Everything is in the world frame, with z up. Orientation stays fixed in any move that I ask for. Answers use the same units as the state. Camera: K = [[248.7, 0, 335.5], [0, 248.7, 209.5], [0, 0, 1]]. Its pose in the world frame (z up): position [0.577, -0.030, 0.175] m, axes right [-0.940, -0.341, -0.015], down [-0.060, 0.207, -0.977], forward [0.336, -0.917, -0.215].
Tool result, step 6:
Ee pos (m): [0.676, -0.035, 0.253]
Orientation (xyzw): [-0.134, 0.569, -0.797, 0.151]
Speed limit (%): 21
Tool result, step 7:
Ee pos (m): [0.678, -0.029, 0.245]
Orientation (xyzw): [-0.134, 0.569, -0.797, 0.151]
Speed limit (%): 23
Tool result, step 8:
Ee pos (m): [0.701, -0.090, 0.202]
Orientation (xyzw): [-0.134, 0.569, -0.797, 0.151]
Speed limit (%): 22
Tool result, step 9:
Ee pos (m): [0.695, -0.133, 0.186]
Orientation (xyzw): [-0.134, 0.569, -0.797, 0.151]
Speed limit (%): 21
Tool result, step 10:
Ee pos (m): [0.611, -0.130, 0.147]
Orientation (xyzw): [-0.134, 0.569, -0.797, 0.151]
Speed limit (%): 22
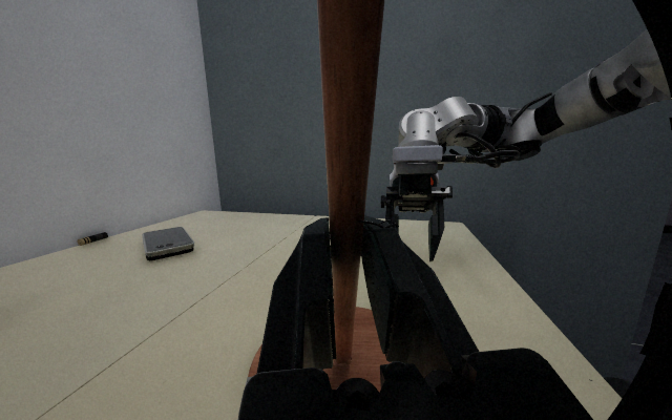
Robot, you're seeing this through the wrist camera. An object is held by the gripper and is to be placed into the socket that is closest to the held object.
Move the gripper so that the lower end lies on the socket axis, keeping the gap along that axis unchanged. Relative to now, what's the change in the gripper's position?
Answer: [0.001, 0.000, 0.000]
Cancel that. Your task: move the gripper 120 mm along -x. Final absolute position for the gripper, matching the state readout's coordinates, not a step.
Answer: [0.491, -0.130, 0.147]
